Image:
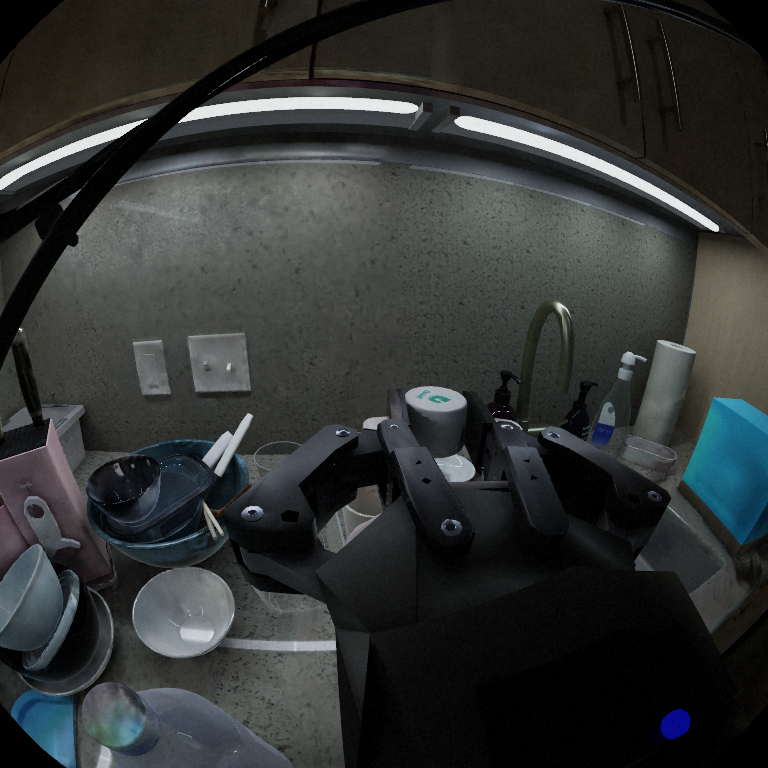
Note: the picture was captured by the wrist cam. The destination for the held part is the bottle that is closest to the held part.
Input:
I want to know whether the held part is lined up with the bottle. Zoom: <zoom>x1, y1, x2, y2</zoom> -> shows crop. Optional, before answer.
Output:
<zoom>350, 370, 530, 550</zoom>
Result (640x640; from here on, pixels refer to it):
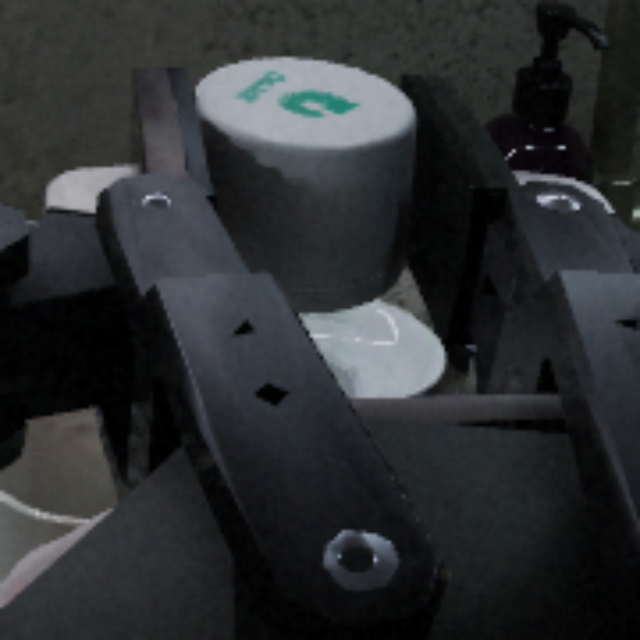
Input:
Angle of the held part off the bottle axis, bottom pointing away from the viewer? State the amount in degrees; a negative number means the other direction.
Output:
1
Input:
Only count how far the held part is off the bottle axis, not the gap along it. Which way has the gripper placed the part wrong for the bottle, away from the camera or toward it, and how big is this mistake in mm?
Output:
Away from the camera, 12 mm.
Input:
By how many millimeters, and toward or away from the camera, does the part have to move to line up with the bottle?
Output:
12 mm toward the camera.
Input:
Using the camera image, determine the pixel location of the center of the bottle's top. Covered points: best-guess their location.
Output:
(274, 391)
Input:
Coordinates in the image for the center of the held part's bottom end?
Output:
(288, 250)
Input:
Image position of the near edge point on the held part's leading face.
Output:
(280, 315)
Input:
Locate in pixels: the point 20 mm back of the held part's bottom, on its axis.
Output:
(302, 120)
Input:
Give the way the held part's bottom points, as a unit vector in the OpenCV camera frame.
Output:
[-0.04, 0.92, 0.38]
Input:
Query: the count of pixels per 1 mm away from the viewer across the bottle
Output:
4.3
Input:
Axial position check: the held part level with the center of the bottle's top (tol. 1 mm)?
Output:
no
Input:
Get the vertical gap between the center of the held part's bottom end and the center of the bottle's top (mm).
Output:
16 mm
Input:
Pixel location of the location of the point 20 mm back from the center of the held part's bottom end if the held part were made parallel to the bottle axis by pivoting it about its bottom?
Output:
(302, 119)
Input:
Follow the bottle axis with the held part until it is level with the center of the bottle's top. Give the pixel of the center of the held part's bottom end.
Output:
(277, 342)
